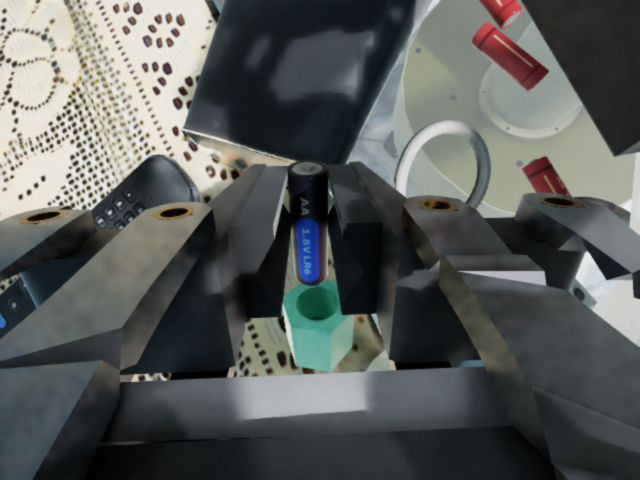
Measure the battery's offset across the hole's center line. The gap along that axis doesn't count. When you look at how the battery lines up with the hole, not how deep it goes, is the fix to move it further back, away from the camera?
No
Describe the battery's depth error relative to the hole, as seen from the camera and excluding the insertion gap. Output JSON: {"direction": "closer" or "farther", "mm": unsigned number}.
{"direction": "farther", "mm": 6}
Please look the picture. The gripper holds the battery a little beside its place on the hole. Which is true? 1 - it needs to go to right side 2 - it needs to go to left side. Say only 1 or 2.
1
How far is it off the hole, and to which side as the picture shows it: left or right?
2 mm to the left
